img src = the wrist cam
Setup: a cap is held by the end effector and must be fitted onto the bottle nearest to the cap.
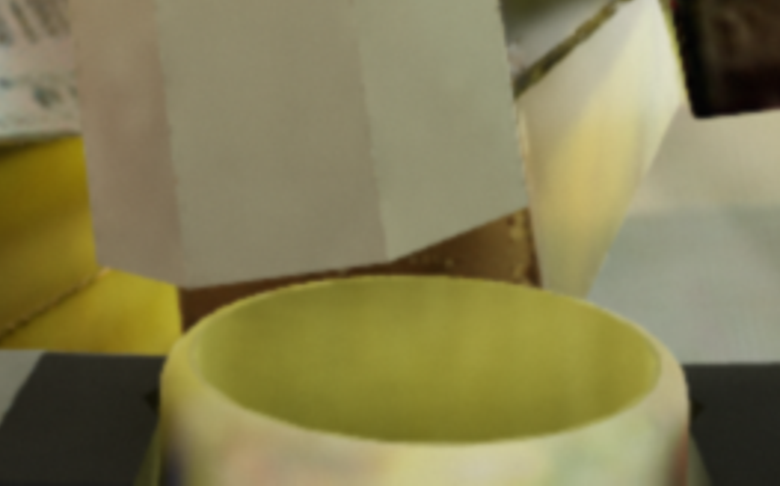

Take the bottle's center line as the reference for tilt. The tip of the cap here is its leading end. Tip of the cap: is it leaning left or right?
Right.
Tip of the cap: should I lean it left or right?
Left.
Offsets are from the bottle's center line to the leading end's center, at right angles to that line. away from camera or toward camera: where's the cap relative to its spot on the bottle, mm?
away from camera, 2.2 mm
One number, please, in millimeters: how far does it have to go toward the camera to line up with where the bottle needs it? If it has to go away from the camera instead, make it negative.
+2.2 mm
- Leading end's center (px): (424, 344)
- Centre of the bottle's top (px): (323, 213)
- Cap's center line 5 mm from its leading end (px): (422, 425)
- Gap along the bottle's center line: 9.8 mm
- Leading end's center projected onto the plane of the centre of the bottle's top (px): (402, 191)
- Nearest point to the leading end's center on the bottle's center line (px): (344, 371)
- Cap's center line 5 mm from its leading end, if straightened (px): (435, 424)
